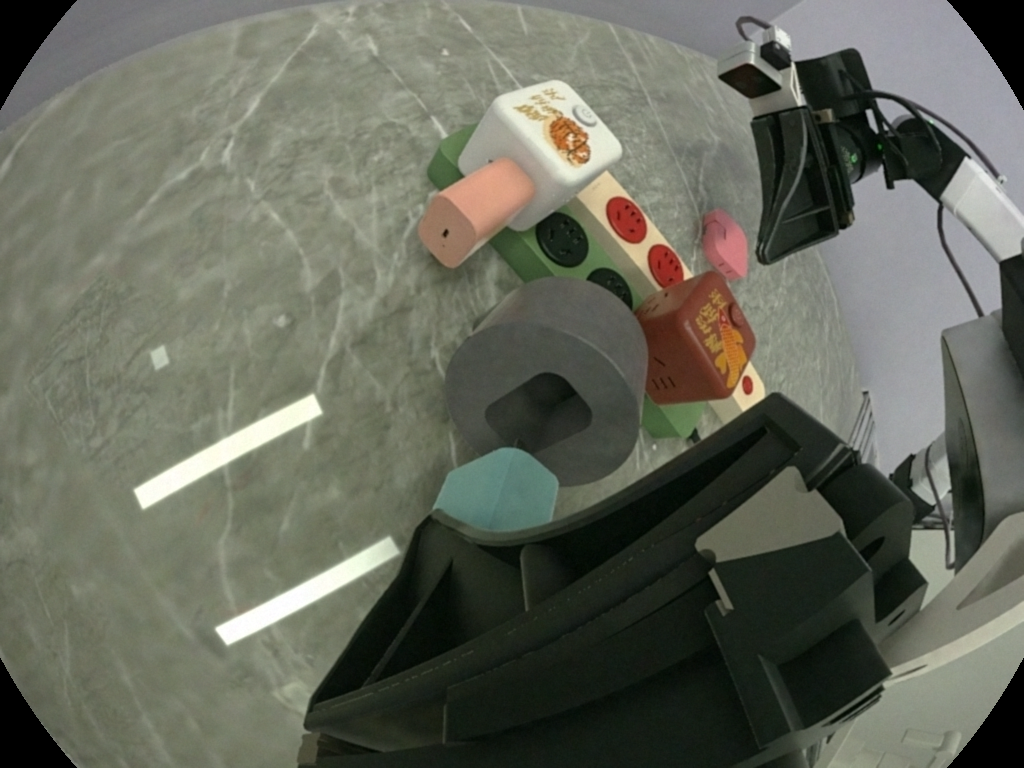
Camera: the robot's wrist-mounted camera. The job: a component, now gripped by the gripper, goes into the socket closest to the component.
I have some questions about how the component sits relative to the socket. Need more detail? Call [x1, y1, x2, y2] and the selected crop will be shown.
[430, 290, 660, 520]
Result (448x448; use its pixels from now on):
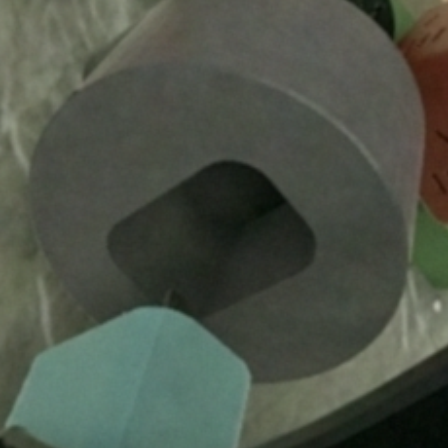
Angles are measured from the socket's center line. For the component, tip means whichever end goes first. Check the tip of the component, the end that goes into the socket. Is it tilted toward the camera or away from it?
Toward the camera
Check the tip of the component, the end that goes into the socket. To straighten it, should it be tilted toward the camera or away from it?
Away from it
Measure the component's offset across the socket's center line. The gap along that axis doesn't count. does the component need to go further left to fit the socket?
no
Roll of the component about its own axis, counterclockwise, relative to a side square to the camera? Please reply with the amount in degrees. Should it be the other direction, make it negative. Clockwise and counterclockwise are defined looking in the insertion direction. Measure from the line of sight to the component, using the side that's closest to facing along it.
-33
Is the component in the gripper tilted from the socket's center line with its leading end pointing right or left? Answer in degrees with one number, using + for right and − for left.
-7
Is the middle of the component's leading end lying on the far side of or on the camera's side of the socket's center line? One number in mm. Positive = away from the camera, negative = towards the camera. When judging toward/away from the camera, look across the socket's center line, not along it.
8
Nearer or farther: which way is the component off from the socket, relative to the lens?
Farther
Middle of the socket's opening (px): (206, 247)
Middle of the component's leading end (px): (159, 307)
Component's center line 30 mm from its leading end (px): (116, 434)
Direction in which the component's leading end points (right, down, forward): [0.24, -0.64, 0.73]
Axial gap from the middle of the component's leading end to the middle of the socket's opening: 13 mm
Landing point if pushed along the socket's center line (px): (179, 267)
